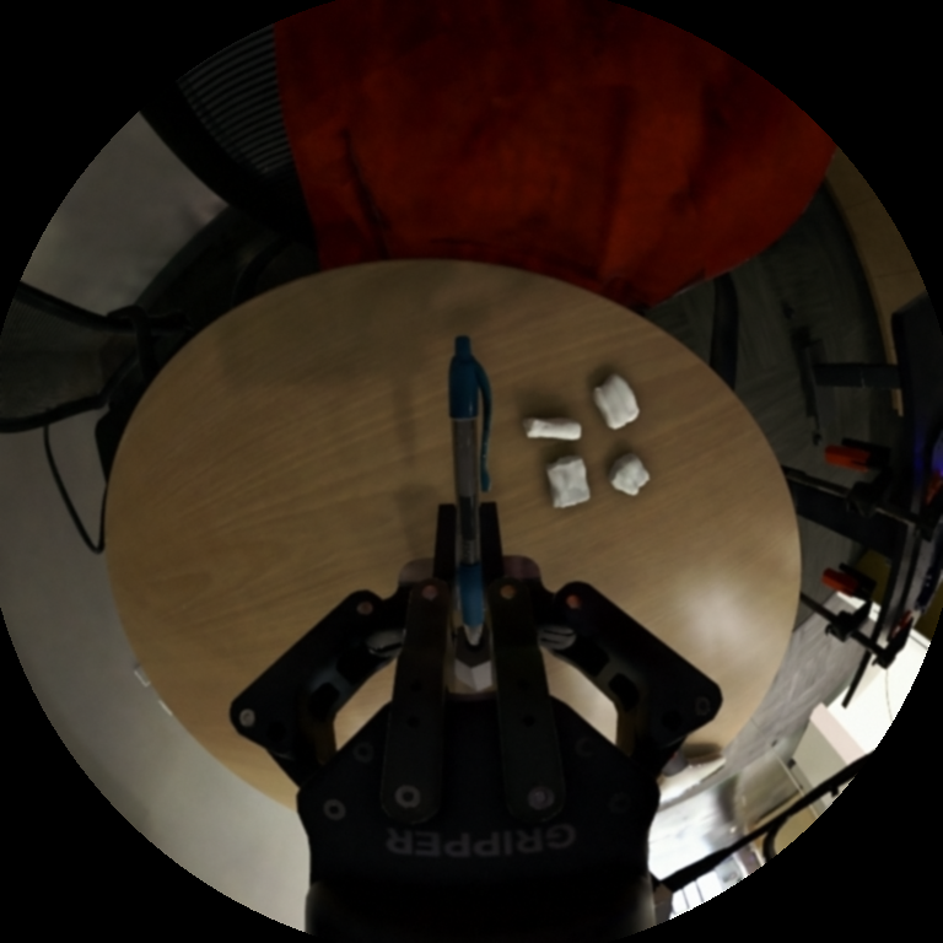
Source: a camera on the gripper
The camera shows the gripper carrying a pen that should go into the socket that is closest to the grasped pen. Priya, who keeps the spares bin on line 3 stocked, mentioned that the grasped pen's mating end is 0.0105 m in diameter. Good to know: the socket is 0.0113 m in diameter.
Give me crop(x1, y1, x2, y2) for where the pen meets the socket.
crop(410, 580, 540, 710)
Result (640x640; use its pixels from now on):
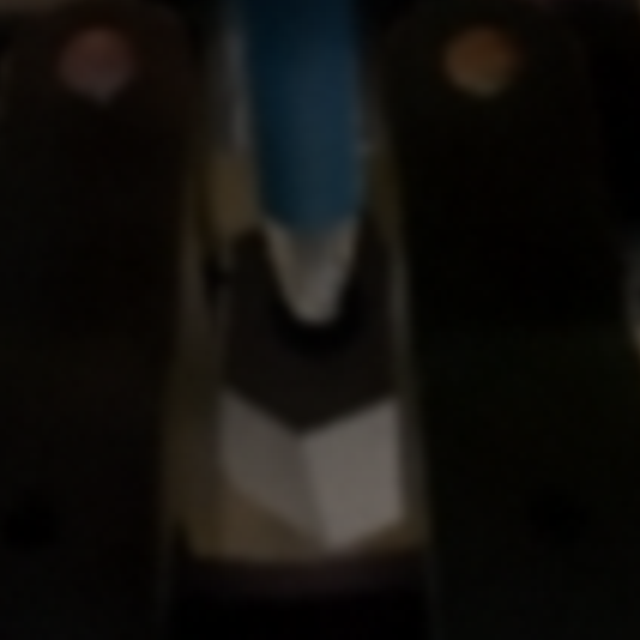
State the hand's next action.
Swing the pen's tail end 6 degrees to the left and 14 degrees toward the viewer, pivoting on its leading end. Move the pen 4.9 mm away from the viewer. Then guide it straight in.
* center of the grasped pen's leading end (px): [314, 309]
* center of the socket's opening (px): [318, 311]
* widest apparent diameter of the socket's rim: 103 px
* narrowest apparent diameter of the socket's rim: 88 px
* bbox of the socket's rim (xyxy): [267, 267, 370, 356]
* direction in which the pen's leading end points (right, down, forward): [0.03, 0.94, 0.35]
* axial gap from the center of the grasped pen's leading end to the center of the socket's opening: 10.8 mm
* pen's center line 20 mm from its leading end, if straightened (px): [296, 219]
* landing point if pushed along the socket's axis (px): [323, 350]
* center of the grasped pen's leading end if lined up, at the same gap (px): [310, 268]
